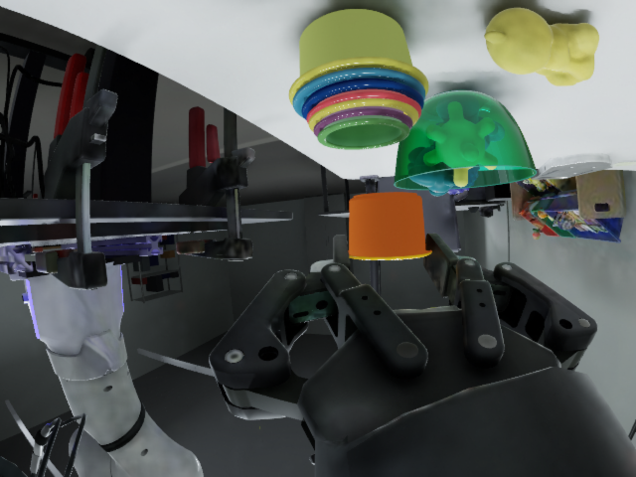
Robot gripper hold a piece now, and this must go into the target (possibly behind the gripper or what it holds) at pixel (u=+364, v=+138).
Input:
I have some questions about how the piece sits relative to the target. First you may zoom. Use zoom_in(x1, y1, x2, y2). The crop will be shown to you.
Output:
zoom_in(270, 110, 460, 300)
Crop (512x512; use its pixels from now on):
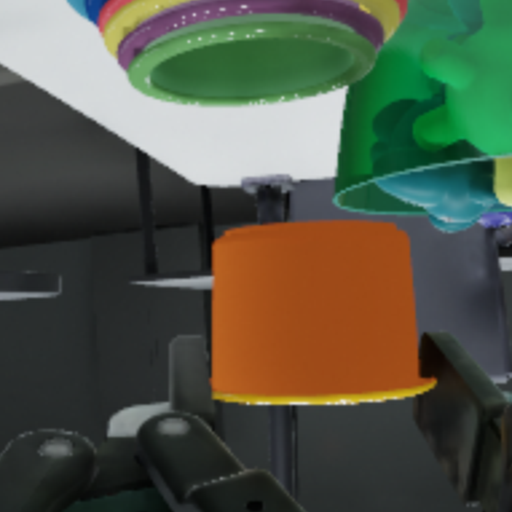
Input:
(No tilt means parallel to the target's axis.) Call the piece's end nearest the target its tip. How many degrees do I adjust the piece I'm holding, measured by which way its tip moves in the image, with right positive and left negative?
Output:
-1.6°
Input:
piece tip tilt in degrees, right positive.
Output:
1.6
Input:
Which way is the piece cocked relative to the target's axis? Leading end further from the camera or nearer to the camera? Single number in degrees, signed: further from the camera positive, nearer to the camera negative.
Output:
-1.2
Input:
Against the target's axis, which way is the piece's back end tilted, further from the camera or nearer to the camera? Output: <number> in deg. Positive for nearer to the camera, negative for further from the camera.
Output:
-1.2
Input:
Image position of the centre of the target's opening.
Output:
[253, 75]
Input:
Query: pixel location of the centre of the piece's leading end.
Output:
[310, 229]
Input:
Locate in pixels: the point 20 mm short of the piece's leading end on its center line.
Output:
[314, 323]
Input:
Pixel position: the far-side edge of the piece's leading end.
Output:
[308, 235]
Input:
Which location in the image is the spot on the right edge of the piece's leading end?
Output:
[402, 226]
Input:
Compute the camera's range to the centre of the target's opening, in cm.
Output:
17.5 cm
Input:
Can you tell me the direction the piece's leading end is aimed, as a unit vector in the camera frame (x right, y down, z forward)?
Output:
[-0.04, -1.00, -0.06]
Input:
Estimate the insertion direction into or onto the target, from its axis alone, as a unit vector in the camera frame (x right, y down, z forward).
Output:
[-0.07, -1.00, -0.03]
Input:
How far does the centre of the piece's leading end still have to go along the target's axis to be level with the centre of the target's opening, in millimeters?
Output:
35.1 mm
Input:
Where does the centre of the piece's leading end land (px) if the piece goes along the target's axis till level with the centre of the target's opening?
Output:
[294, 71]
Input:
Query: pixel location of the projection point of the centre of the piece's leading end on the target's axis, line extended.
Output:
[267, 232]
